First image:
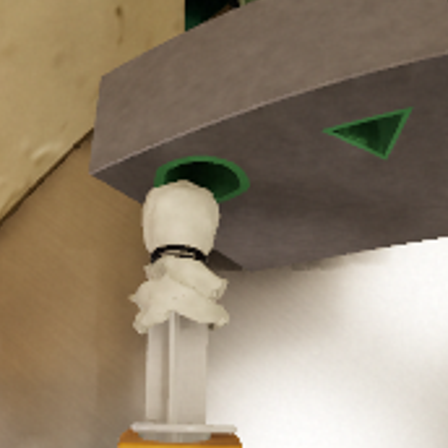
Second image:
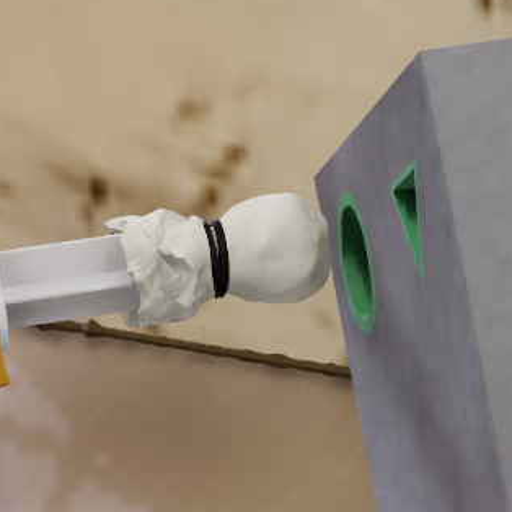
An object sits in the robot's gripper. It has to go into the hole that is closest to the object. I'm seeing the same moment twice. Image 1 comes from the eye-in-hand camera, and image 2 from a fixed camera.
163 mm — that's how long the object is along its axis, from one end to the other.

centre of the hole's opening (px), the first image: [201, 182]
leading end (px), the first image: [181, 189]
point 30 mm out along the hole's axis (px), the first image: [201, 289]
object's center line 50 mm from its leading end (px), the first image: [177, 386]
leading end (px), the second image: [327, 243]
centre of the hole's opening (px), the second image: [356, 263]
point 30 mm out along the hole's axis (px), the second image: [187, 290]
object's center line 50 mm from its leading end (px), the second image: [44, 286]
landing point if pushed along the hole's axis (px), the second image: [348, 240]
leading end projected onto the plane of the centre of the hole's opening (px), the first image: [181, 177]
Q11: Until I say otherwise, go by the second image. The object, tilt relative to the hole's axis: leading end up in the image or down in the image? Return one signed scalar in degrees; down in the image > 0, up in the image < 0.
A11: 0.1
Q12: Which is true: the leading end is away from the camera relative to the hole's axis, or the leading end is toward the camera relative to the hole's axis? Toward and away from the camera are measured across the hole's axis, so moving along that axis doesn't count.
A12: away
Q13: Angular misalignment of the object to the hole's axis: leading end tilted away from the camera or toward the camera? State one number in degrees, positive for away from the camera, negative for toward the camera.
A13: 0.1
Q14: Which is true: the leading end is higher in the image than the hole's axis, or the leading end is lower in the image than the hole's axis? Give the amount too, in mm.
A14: higher, 4 mm
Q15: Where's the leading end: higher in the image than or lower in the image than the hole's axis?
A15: higher
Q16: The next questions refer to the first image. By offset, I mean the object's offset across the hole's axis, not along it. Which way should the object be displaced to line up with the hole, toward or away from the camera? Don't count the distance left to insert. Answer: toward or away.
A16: away
